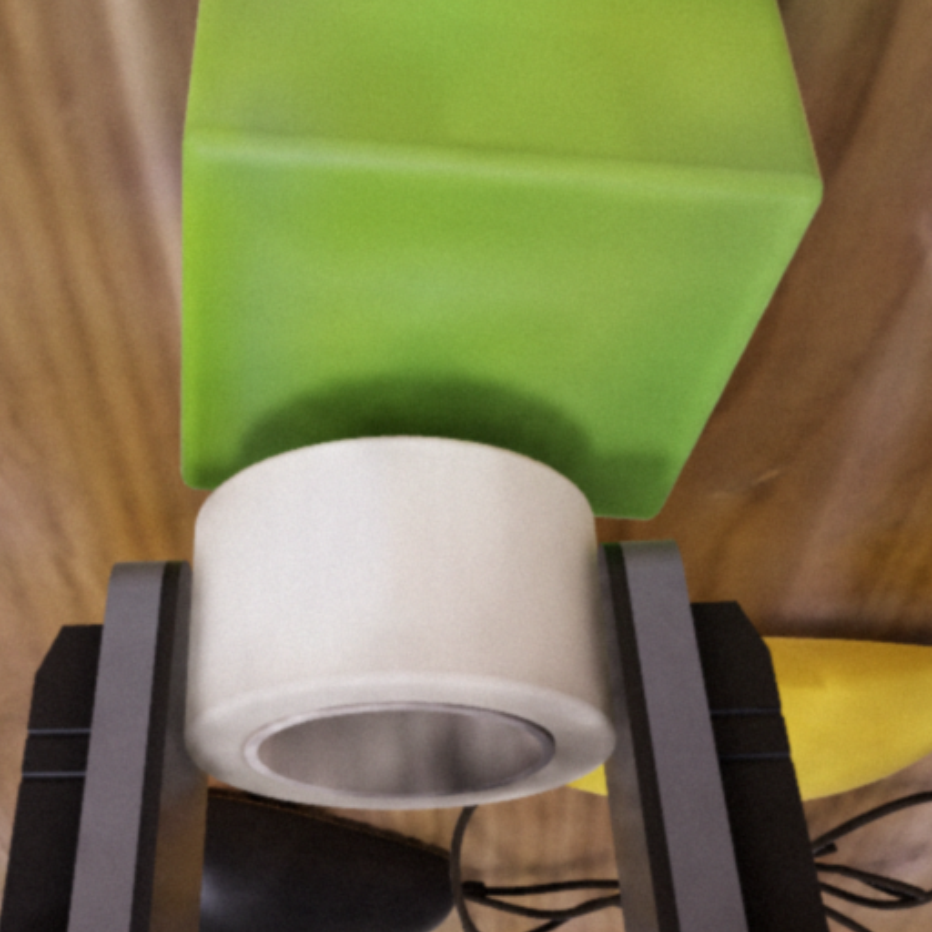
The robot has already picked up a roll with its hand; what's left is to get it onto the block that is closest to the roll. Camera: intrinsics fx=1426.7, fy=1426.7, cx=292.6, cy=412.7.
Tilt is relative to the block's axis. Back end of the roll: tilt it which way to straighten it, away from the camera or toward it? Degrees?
Toward the camera, 6°
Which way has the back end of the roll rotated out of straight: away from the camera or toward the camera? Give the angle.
Away from the camera, 6°
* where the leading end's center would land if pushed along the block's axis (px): (392, 433)
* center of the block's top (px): (458, 366)
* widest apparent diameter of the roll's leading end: 397 px
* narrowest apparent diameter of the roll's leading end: 173 px
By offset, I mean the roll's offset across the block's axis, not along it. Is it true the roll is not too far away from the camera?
No
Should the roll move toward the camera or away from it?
toward
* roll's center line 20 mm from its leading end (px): (397, 723)
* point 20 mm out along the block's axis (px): (464, 541)
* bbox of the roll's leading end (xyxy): [195, 432, 592, 606]
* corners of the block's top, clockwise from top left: (180, 143), (834, 193), (658, 526), (179, 494)
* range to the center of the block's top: 14.2 cm
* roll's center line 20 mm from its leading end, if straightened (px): (393, 715)
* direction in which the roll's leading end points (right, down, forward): [0.01, -0.86, 0.50]
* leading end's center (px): (392, 530)
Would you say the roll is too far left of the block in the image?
Yes
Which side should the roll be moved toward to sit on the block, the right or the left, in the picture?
right
